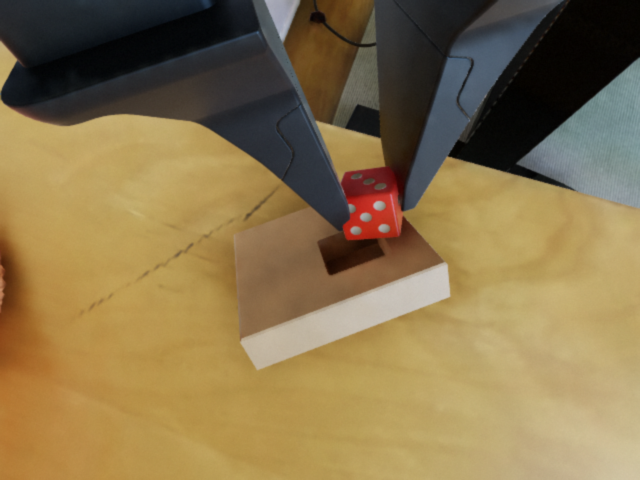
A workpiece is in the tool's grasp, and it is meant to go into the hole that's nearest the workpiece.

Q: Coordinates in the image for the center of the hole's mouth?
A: (352, 246)
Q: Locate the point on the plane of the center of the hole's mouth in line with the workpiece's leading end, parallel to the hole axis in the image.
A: (376, 229)
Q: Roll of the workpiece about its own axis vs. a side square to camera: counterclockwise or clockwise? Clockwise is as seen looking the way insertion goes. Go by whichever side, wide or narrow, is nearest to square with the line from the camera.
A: Clockwise
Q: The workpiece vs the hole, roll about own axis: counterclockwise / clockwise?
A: Clockwise
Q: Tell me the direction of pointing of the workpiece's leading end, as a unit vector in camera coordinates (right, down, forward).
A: [0.25, 0.76, 0.59]
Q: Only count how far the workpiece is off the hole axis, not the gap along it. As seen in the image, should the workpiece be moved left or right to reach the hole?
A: Left
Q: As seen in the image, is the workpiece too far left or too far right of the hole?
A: Too far right
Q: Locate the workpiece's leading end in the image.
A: (375, 223)
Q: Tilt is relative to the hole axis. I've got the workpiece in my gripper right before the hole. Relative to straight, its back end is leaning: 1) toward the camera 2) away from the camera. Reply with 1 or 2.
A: 1
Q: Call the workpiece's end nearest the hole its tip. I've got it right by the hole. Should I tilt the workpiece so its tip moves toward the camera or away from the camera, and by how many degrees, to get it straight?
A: Tip toward the camera, 2°
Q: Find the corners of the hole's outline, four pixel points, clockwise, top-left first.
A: (315, 241), (372, 220), (395, 251), (329, 275)
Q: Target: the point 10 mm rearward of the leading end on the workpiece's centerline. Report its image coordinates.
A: (369, 195)
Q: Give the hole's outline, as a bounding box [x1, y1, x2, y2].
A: [315, 220, 395, 275]
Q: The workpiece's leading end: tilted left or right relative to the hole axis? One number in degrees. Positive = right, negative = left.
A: 0
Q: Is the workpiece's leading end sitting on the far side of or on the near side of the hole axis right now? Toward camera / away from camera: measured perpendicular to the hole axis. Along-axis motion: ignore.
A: Far side
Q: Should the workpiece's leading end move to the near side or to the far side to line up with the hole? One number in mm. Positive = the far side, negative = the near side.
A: -5.4
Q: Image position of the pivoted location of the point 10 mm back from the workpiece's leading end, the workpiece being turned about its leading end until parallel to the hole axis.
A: (369, 194)
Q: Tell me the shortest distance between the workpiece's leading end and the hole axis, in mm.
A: 9.7 mm
